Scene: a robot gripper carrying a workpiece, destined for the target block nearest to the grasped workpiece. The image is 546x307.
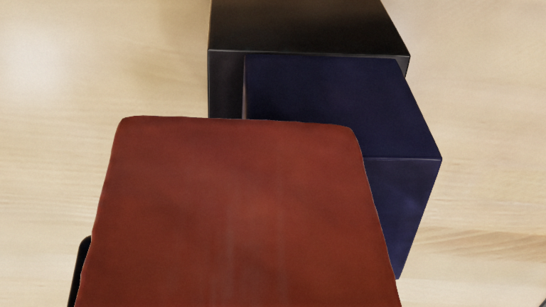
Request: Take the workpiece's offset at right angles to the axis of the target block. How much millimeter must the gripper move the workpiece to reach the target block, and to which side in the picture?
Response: 24.9 mm to the right
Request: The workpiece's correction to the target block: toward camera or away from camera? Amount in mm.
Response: Away from camera, 18.9 mm.
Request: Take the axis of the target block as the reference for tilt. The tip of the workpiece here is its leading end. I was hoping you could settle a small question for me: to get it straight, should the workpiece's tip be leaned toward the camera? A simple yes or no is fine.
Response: No
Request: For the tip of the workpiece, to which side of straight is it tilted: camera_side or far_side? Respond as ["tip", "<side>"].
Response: ["tip", "camera_side"]
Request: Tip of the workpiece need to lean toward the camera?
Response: No
